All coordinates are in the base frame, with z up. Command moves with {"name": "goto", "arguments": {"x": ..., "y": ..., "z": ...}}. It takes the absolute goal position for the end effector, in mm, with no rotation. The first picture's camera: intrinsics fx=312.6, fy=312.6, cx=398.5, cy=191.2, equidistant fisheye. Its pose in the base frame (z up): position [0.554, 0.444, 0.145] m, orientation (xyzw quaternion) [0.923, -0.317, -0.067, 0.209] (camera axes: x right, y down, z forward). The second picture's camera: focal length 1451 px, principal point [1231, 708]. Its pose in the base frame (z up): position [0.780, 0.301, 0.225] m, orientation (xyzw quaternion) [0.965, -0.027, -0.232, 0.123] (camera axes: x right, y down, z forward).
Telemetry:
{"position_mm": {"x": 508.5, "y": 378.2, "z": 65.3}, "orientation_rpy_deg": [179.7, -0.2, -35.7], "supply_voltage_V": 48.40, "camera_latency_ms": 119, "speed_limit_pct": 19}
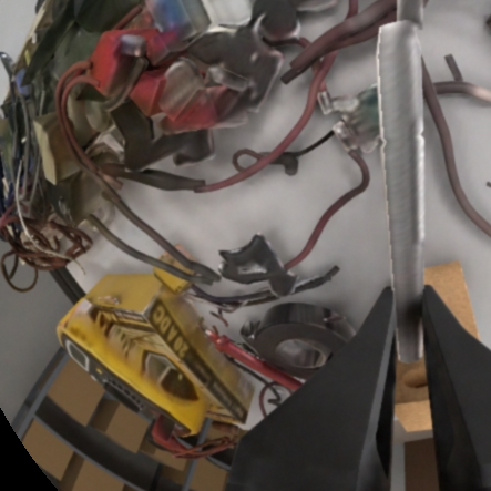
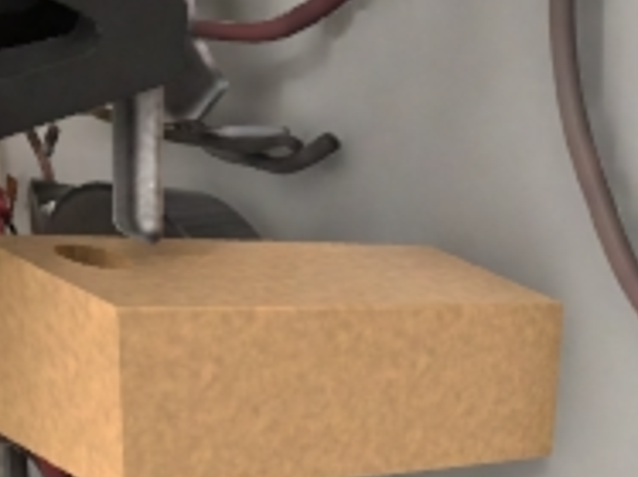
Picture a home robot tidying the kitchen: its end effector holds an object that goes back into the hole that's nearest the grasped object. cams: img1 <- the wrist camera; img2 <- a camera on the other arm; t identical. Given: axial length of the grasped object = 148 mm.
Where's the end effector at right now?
{"x": 508.5, "y": 378.2, "z": 65.3}
